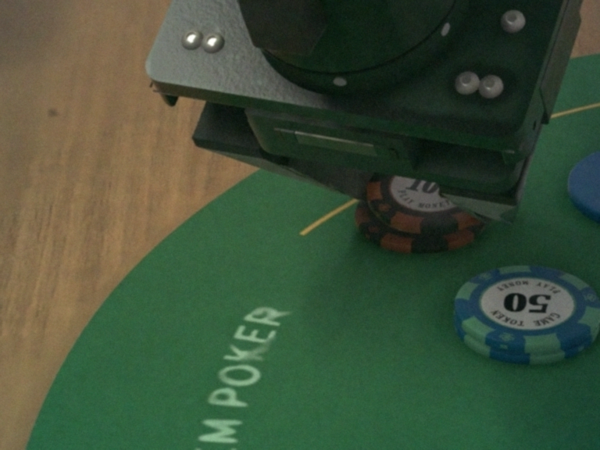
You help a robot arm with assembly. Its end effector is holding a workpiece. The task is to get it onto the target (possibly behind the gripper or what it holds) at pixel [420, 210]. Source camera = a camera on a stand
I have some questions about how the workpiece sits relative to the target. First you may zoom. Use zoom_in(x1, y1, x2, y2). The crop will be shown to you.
zoom_in(290, 80, 580, 370)
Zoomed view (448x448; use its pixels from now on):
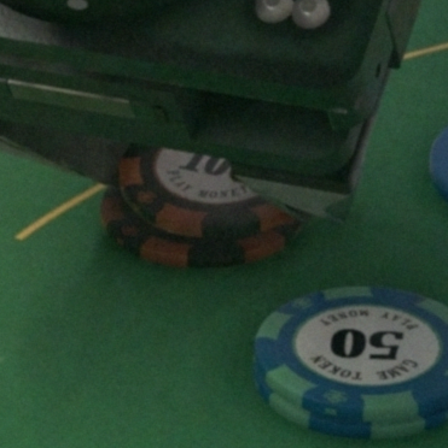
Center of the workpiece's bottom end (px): [222, 176]
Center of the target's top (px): [202, 201]
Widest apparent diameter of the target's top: 203 px
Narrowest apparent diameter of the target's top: 104 px
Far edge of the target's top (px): [202, 150]
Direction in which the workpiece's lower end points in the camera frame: [0.09, 0.79, 0.60]
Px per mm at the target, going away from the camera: 2.6
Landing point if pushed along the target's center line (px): [222, 205]

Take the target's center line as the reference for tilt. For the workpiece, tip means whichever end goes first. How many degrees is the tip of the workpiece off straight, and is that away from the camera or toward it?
6°, away from the camera

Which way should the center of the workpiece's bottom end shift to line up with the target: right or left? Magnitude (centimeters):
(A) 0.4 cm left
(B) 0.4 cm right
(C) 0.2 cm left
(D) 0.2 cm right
A

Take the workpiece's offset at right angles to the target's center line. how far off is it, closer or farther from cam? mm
closer, 1 mm

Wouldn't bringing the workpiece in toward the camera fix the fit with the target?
No

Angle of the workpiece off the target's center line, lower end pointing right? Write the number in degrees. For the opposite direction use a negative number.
3

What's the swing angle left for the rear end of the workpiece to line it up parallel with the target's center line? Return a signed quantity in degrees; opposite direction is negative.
-3
